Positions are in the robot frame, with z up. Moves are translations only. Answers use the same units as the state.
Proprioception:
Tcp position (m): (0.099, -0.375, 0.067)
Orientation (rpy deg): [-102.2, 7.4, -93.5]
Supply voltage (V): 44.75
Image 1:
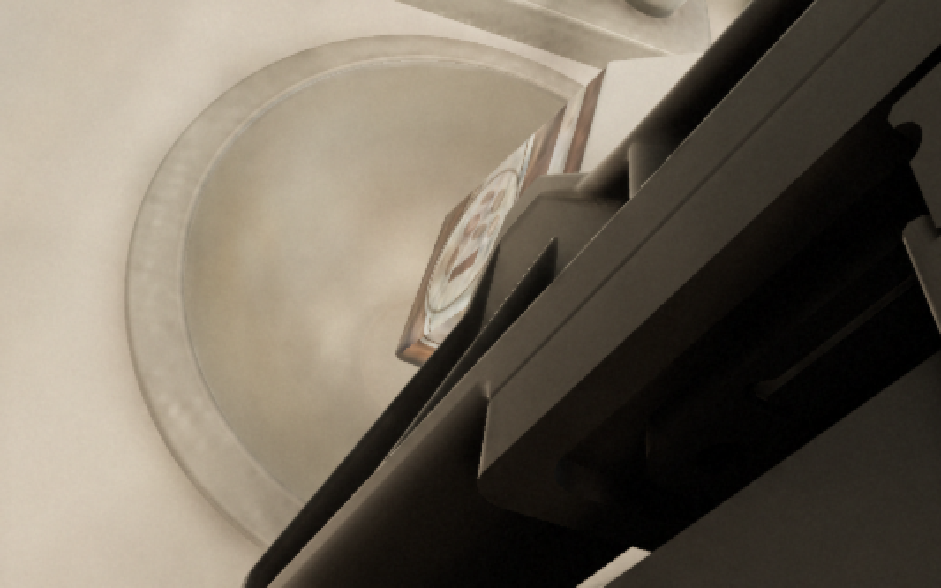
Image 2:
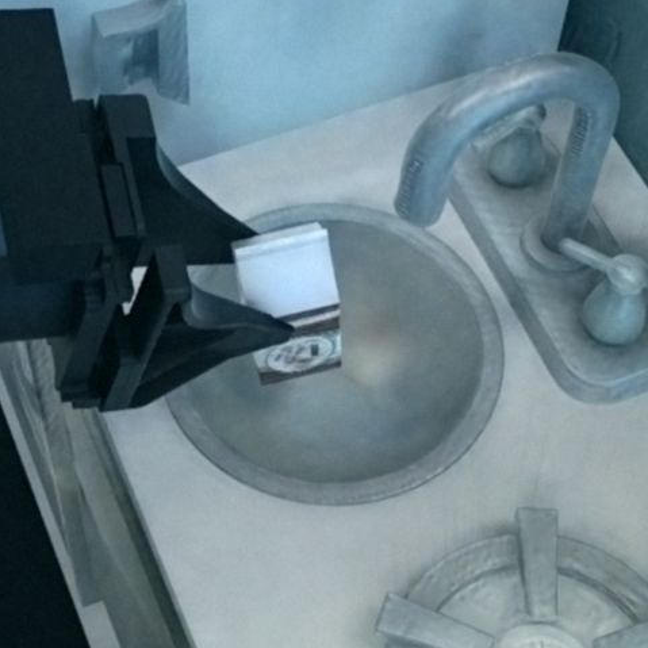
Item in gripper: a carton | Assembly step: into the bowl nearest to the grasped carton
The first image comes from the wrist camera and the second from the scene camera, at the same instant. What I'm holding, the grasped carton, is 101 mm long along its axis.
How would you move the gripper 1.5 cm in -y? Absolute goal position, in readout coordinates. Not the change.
(0.099, -0.390, 0.067)

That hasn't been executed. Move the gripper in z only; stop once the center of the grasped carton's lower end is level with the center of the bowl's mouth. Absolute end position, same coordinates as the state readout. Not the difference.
(0.099, -0.375, 0.055)
